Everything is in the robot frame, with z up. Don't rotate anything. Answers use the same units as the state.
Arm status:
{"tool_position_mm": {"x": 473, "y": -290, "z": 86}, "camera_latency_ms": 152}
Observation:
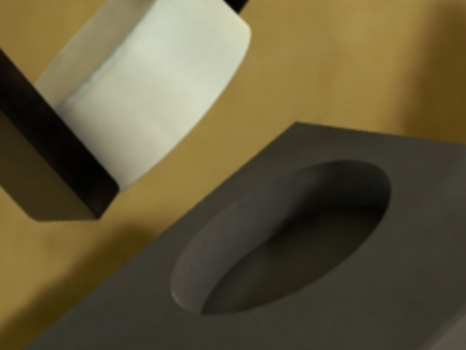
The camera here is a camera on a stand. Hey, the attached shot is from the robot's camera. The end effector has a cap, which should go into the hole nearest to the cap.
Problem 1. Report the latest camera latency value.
152 ms
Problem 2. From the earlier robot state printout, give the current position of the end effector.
{"x": 473, "y": -290, "z": 86}
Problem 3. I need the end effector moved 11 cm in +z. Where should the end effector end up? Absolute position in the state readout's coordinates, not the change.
{"x": 473, "y": -290, "z": 196}
